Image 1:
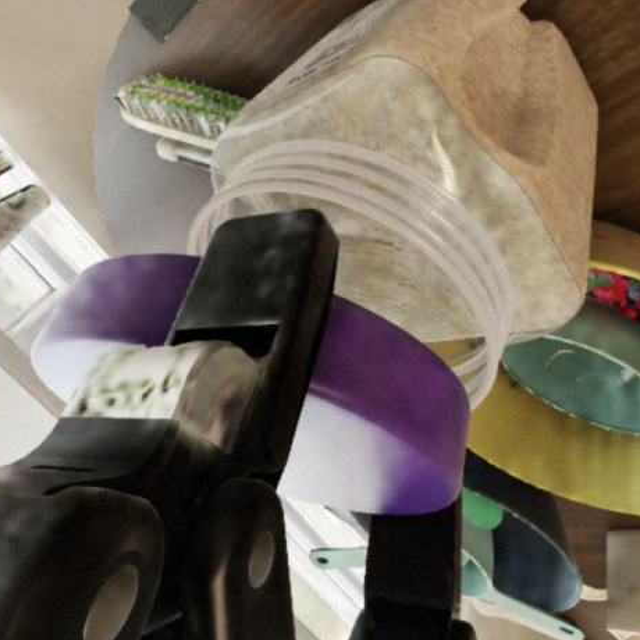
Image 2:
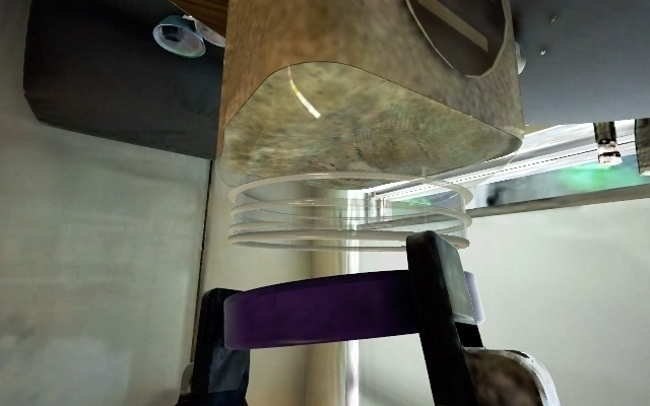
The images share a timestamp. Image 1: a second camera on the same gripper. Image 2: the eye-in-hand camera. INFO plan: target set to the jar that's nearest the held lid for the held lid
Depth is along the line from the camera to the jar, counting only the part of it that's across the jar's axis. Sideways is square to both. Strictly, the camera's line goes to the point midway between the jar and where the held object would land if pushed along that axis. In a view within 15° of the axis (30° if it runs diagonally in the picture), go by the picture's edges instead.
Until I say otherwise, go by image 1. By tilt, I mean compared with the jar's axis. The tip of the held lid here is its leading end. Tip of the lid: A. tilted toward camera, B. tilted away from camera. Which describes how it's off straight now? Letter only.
A
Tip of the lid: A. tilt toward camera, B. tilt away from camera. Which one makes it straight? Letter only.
B
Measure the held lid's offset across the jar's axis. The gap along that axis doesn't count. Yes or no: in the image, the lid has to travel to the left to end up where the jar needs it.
No
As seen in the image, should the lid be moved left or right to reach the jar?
Right
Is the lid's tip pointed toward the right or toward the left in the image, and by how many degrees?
Toward the left, 12°
